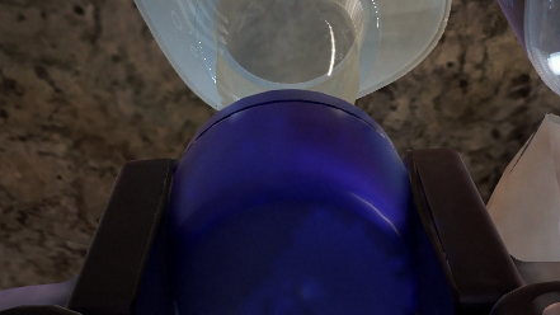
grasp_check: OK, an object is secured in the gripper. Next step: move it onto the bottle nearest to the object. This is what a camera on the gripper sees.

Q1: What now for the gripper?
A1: It's lined up and straight, so guide it straight on.
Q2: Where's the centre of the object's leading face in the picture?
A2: (290, 185)
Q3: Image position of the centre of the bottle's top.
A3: (288, 82)
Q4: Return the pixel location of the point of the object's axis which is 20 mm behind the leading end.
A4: (294, 287)
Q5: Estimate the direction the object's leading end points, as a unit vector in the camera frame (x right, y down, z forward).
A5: [-0.05, -0.60, 0.80]
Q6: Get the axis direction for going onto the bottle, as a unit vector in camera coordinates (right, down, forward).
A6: [-0.03, -0.60, 0.80]
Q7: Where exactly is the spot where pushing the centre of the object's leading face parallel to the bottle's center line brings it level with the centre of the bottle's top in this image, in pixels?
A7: (290, 80)
